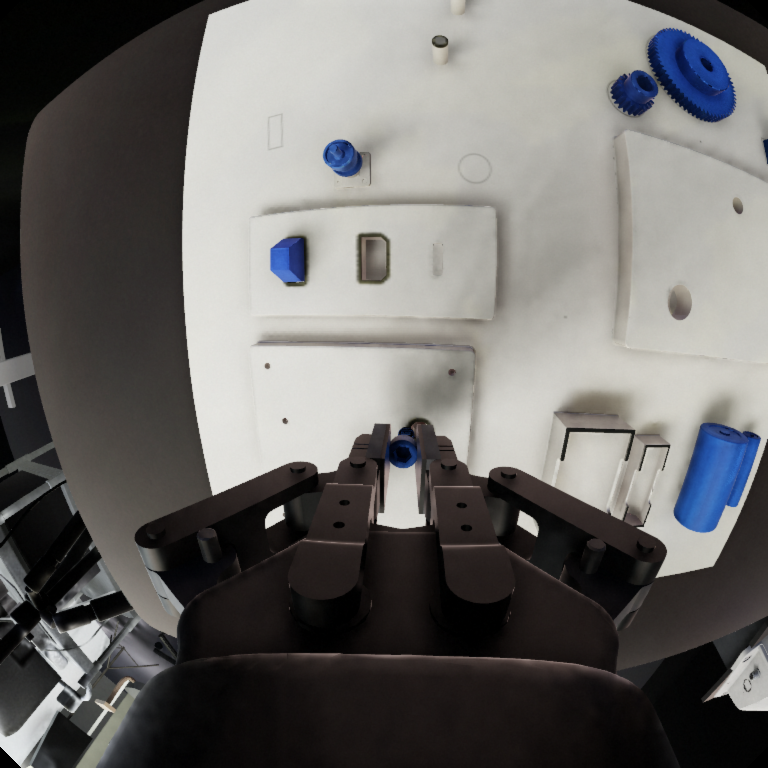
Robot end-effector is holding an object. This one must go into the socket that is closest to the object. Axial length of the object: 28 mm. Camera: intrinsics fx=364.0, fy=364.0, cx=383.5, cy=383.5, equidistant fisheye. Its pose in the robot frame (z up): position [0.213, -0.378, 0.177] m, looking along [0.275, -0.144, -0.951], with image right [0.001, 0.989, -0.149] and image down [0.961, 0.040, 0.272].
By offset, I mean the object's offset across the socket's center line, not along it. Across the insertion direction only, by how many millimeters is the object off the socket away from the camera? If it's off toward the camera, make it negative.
+3 mm
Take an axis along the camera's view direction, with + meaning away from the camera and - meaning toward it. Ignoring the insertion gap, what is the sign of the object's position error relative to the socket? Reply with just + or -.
+
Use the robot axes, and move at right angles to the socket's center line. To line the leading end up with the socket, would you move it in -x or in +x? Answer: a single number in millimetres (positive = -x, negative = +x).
2
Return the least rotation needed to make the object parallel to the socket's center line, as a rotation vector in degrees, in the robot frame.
[2, 7, 0]
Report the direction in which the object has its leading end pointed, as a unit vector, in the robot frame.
[0.12, -0.03, -0.99]
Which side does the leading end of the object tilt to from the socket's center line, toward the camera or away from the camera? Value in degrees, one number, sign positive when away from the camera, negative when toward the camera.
7
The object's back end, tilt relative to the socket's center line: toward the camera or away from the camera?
toward
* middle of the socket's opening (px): (419, 430)
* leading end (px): (406, 434)
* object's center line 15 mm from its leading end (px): (404, 444)
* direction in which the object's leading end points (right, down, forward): [0.11, -0.16, 0.98]
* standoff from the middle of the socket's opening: 1 mm
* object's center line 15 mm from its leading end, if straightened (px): (403, 447)
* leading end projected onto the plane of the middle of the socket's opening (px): (406, 433)
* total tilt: 7°
